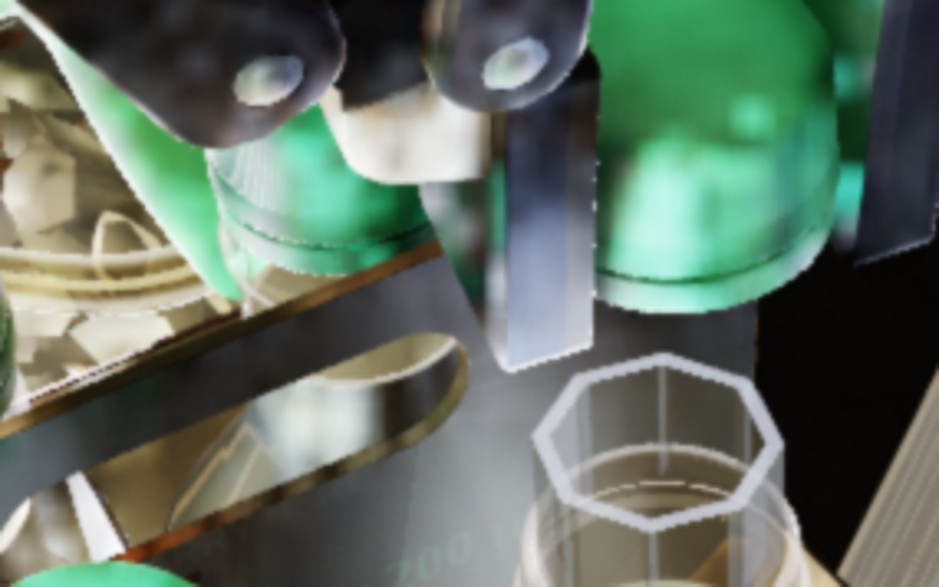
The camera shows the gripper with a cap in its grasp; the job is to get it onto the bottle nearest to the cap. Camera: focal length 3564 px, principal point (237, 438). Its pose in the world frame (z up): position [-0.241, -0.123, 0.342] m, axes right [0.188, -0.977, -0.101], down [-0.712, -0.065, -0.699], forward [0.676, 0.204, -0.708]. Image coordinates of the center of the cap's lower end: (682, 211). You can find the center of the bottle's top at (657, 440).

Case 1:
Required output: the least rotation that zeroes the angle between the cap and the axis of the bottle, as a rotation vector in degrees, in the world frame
[2, -1, 0]

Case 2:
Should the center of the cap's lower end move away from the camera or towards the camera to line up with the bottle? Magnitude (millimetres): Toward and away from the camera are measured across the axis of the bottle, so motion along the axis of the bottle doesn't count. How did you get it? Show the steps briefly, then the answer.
Leading end at (682, 211), bottle at (657, 440)
Gap along the axis ≈ 13.8 mm
Pushed straight on, it lands at (684, 332)
Its miss has a component of 107.3 px away from the camera
Scale that way ≈ 8.35 px/mm
Offset = 107.3 / 8.35 = 12.9 mm
So: 12.9 mm towards

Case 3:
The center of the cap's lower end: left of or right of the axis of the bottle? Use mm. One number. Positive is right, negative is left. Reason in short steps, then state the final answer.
Leading end at (682, 211), bottle at (657, 440)
Gap along the axis ≈ 13.8 mm
Pushed straight on, it lands at (684, 332)
Its miss has a component of 29.8 px right
Scale that way ≈ 11.93 px/mm
Offset = 29.8 / 11.93 = 2.5 mm
So: 2.5

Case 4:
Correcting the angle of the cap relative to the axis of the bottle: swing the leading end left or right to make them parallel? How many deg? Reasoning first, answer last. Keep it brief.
Leading end at (682, 211)
10 mm back along its center line: (677, 118)
If it were straight, that would be at (681, 119)
The difference has a component of 3.9 px left
At about 12.45 px/mm, that's 3.9 / 12.45 = 0.3 mm
Its top leans asin(0.3 / 10) = 2° that way, so its leading end points right
So: 2° left

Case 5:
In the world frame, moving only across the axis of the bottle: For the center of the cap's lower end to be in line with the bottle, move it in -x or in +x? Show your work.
Move right ≈ -2.5 mm, along [0.12, -0.99, 0.00]
Move away from the camera ≈ -12.9 mm, along [0.99, 0.12, 0.00]
x: -2.5 × 0.12 + -12.9 × 0.99 = -13.1 mm
So: -x

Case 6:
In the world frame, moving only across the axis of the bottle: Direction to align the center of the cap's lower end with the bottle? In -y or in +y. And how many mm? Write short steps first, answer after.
Move right ≈ -2.5 mm, along [0.12, -0.99, 0.00]
Move away from the camera ≈ -12.9 mm, along [0.99, 0.12, 0.00]
y: -2.5 × -0.99 + -12.9 × 0.12 = 0.9 mm
So: 0.9 mm +y

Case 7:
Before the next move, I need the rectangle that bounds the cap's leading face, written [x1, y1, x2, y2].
[532, 114, 835, 314]

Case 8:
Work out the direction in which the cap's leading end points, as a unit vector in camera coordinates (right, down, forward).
[0.13, 0.71, 0.69]
